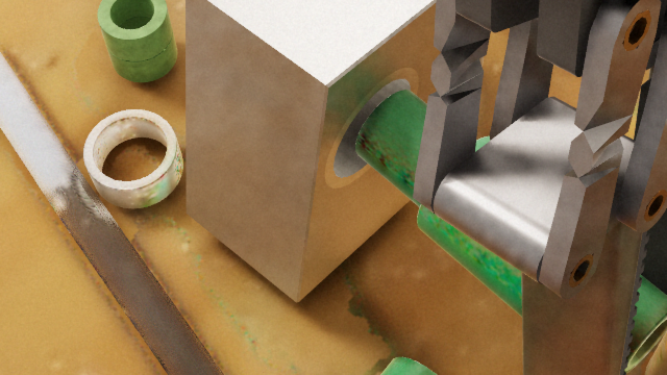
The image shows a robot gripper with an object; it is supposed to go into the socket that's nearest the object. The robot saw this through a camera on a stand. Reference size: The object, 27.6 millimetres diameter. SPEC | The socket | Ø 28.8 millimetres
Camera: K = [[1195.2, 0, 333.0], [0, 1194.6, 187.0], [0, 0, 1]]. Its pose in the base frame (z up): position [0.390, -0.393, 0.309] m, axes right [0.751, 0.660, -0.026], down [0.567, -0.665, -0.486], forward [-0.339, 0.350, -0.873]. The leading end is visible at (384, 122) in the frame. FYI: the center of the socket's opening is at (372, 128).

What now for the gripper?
Swing the object's rear end 3 degrees up in the image and 4 degrees away from the camera, pivoting on its leading end. Shift the object 3 mm down in the image and 3 mm away from the camera. Then guide it straight in.
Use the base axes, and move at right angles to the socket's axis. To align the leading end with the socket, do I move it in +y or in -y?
-y
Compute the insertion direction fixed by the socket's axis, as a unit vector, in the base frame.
[-1.00, 0.00, 0.00]
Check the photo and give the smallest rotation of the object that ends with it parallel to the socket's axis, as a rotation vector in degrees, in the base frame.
[0, 2, 5]
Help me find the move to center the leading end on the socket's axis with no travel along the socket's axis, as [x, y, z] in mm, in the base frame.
[0.0, -1.1, -4.2]
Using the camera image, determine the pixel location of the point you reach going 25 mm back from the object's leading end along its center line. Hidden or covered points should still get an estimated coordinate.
(460, 185)
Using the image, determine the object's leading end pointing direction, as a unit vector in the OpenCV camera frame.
[-0.69, -0.60, 0.40]
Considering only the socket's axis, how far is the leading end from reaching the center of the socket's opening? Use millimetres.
3 mm
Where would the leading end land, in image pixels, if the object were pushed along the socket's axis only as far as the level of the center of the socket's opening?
(375, 116)
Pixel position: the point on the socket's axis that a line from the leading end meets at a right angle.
(380, 134)
